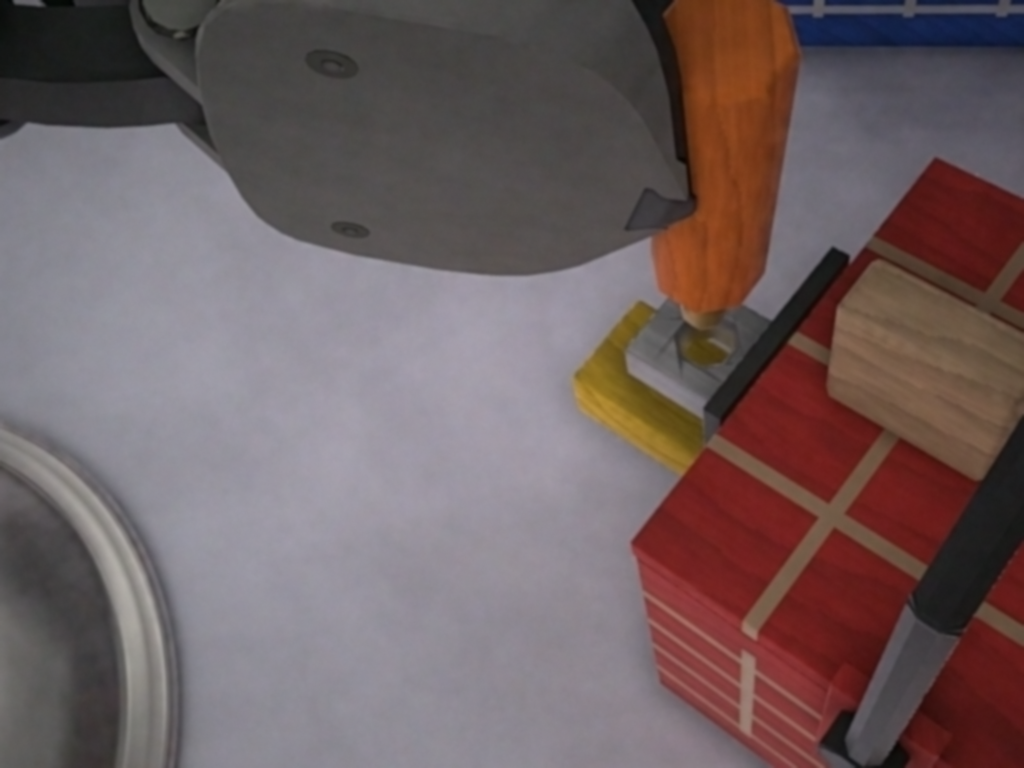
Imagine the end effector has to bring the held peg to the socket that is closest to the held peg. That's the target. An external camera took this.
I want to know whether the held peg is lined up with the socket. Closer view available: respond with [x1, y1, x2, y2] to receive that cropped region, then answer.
[520, 130, 840, 450]
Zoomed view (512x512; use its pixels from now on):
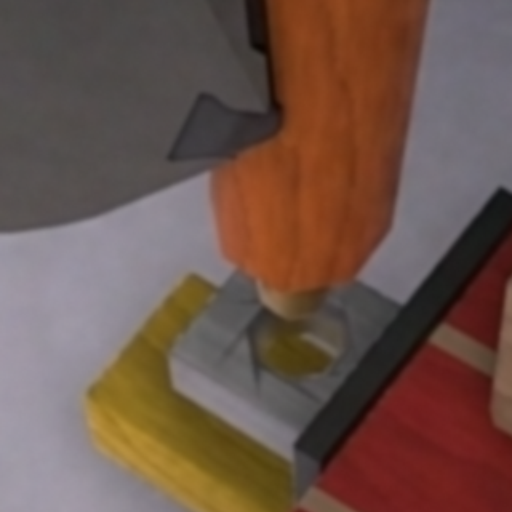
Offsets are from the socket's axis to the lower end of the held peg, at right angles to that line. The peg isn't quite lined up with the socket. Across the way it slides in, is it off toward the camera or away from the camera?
toward
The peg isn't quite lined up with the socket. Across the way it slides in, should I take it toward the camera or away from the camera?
away
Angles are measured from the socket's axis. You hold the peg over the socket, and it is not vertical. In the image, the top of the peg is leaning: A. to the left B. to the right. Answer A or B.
B
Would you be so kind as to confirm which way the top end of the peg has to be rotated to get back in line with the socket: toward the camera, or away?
Away
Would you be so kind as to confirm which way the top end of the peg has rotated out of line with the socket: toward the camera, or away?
Toward
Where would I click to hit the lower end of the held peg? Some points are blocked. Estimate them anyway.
(293, 303)
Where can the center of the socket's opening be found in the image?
(298, 336)
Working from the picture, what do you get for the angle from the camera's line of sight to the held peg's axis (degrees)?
26
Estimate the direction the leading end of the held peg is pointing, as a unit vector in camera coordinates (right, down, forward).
[0.11, 0.38, 0.92]
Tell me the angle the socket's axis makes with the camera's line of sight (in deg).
30
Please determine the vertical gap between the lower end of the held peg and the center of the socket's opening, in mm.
11.8
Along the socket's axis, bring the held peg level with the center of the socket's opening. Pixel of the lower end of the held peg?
(295, 371)
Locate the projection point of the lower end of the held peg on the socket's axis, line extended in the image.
(296, 266)
